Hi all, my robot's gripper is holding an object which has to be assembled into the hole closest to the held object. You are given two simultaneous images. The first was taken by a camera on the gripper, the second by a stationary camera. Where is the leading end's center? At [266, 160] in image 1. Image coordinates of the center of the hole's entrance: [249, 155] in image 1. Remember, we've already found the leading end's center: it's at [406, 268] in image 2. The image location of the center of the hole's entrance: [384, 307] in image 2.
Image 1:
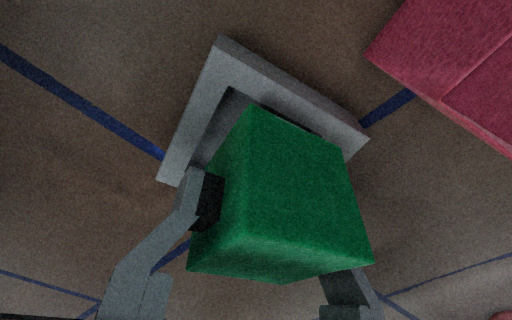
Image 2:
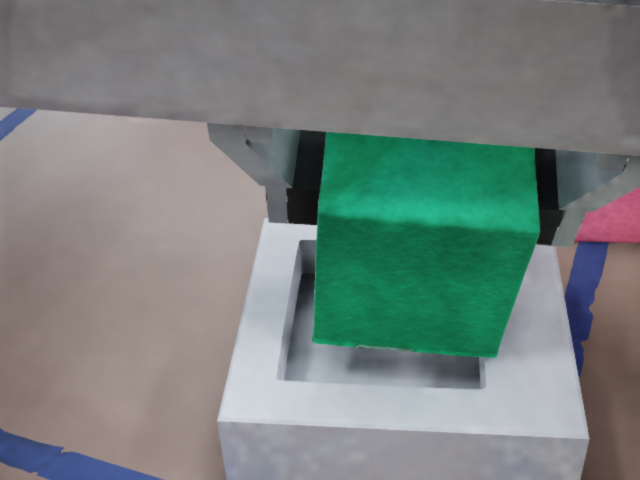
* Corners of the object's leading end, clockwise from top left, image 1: [250, 101], [341, 148], [276, 196], [202, 170]
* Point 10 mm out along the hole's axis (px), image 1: [249, 167]
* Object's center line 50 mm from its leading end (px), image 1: [264, 270]
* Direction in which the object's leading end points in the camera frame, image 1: [0.05, -0.77, 0.63]
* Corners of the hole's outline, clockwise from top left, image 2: [299, 239], [477, 244], [488, 390], [273, 380]
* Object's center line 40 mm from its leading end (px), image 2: [419, 165]
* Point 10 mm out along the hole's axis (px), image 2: [384, 278]
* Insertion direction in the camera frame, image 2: [0.04, 0.78, 0.62]
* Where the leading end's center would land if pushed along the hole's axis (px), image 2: [406, 291]
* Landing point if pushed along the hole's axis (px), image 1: [265, 150]

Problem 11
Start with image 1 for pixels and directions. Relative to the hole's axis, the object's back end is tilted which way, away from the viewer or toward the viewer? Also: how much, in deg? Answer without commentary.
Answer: Away, 13°

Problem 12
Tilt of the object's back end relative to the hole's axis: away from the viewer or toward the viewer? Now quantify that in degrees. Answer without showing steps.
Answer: Away, 13°

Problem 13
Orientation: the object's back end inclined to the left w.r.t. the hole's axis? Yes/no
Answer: Yes

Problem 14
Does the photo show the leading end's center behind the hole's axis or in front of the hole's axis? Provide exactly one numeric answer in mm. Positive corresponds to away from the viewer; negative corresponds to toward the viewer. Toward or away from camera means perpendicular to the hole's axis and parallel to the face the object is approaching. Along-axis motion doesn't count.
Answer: -2.6

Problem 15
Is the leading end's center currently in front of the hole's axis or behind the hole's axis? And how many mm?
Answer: In front, 2.6 mm

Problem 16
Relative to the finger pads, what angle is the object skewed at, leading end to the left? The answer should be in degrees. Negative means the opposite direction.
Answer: -1

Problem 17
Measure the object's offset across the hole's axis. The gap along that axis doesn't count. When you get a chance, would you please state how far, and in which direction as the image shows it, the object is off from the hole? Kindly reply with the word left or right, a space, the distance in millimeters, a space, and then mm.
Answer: right 8.5 mm

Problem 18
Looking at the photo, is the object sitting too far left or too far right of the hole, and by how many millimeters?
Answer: Too far right, 8.5 mm
